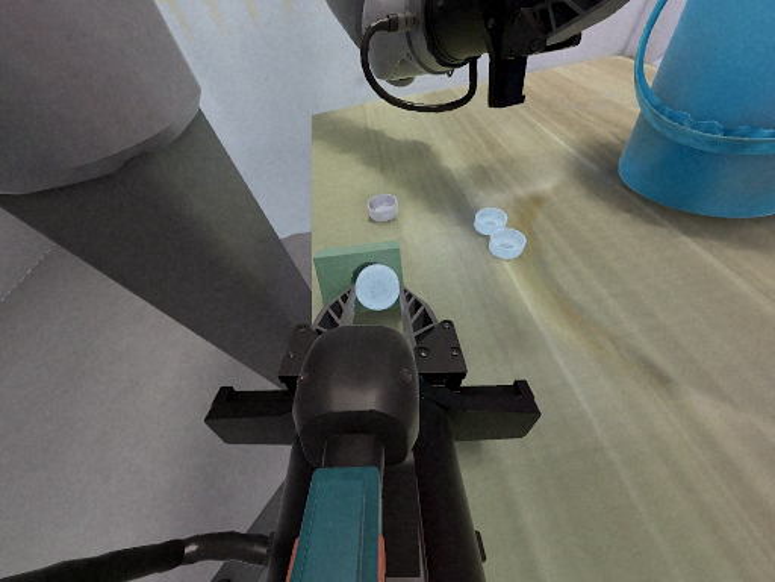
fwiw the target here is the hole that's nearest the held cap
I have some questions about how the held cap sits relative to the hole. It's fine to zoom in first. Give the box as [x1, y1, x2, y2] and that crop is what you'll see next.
[290, 210, 450, 370]
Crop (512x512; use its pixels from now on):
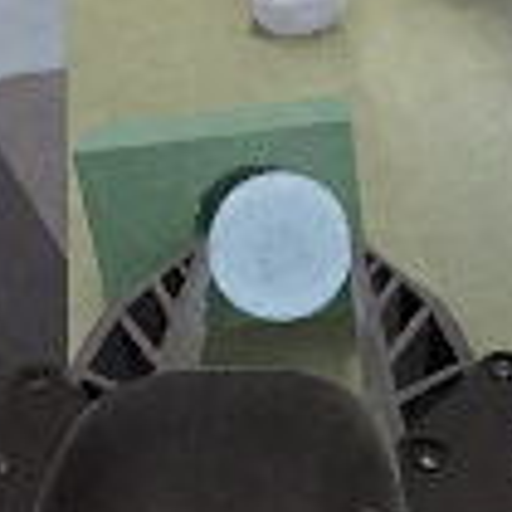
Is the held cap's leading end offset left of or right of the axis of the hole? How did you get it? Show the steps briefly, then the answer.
Leading end at (281, 239), hole at (261, 231)
Gap along the axis ≈ 5.3 mm
Pushed straight in, it lands at (281, 231)
Its miss has a component of 20.0 px right
Scale that way ≈ 4.09 px/mm
Offset = 20.0 / 4.09 = 4.9 mm
So: Right
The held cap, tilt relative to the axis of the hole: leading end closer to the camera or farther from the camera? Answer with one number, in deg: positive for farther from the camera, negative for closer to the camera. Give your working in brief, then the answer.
Leading end at (281, 239)
10 mm back along its center line: (279, 251)
If it were straight, that would be at (280, 254)
The difference has a component of 2.6 px closer to the camera
At about 4.1 px/mm, that's 2.6 / 4.1 = 0.6 mm
Its rear end leans asin(0.6 / 10) = 3° that way, so its leading end points farther from the camera
So: 3
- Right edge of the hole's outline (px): (328, 236)
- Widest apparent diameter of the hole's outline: 136 px
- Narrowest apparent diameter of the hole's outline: 127 px
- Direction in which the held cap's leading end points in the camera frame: [0.00, -0.31, 0.95]
